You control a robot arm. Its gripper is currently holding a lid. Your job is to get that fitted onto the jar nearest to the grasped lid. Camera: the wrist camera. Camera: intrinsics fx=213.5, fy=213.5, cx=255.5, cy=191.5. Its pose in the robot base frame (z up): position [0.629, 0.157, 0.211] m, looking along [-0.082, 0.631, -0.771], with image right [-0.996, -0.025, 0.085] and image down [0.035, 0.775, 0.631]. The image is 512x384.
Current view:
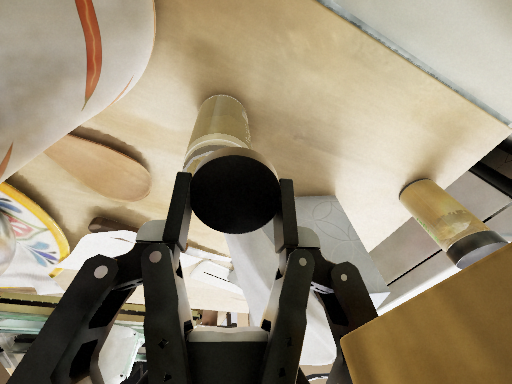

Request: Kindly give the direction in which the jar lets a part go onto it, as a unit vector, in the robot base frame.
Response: [0.00, 0.00, -1.00]
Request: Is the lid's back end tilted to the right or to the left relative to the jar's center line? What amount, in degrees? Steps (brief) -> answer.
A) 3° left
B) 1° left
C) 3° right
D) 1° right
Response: Leading end at [236, 187]
10 mm back along its center line: [235, 196]
If it were straight, that would be at [236, 198]
The difference has a component of 1.1 px to the left
At about 1.81 px/mm, that's 1.1 / 1.81 = 0.6 mm
Its back end leans asin(0.6 / 10) = 3° that way, so its leading end points to the right
Answer: A
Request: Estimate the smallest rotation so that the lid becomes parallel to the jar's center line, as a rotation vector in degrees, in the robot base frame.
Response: [-10, -3, 0]
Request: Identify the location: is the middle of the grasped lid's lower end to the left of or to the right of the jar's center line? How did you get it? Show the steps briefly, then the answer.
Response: Leading end at [236, 187], jar at [218, 183]
Gap along the axis ≈ 6.3 mm
Pushed straight on, it lands at [236, 181]
Its miss has a component of 17.3 px to the right
Scale that way ≈ 1.64 px/mm
Offset = 17.3 / 1.64 = 10.5 mm
Answer: right
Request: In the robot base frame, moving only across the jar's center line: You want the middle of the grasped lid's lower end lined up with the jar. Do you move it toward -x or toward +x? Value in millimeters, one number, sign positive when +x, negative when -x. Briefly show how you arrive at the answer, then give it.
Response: Move to the right ≈ -10.5 mm, along [-1.00, 0.08, 0.00]
Move away from the viewer ≈ 1.7 mm, along [0.08, 1.00, 0.00]
x: -10.5 × -1.0 + 1.7 × 0.08 = 10.6 mm
Answer: 10.6
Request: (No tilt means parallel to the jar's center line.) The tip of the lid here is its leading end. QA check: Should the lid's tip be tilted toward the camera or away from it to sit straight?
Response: The tip should be tilted 10° toward the camera.
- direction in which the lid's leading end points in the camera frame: [-0.04, -0.49, 0.87]
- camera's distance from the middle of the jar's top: 13.3 cm
